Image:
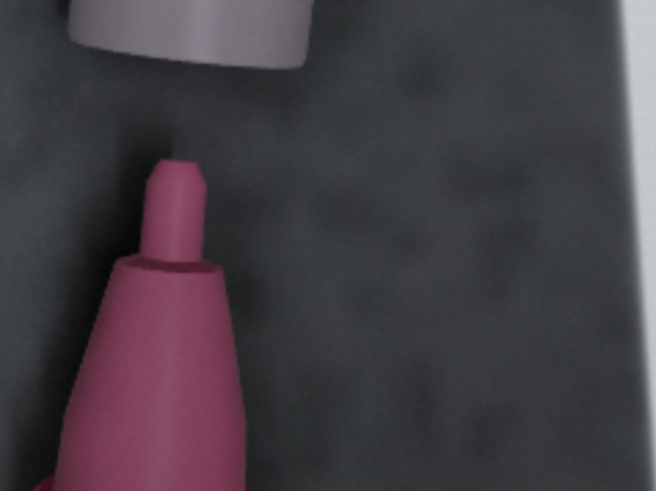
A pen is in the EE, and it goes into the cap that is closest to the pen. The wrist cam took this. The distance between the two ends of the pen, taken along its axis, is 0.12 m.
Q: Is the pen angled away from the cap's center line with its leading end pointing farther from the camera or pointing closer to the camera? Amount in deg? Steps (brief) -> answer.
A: Leading end at (178, 161)
20 mm back along its center line: (153, 456)
If it were straight, that would be at (146, 447)
The difference has a component of 10.0 px closer to the camera
At about 5.43 px/mm, that's 10.0 / 5.43 = 1.8 mm
Its rear end leans asin(1.8 / 20) = 5° that way, so its leading end points farther from the camera
Answer: Farther, 5°
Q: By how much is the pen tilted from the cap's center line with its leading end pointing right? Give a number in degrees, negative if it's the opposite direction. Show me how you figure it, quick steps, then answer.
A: Leading end at (178, 161)
20 mm back along its center line: (153, 456)
If it were straight, that would be at (146, 447)
The difference has a component of 7.1 px right
At about 14.71 px/mm, that's 7.1 / 14.71 = 0.5 mm
Its rear end leans asin(0.5 / 20) = 1° that way, so its leading end points left
Answer: -1
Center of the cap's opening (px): (186, 51)
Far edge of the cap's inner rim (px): (187, 43)
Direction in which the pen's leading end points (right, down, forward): [0.09, -1.00, -0.03]
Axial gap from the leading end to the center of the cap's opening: 7.2 mm
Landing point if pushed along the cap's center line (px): (190, 54)
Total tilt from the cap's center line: 5°
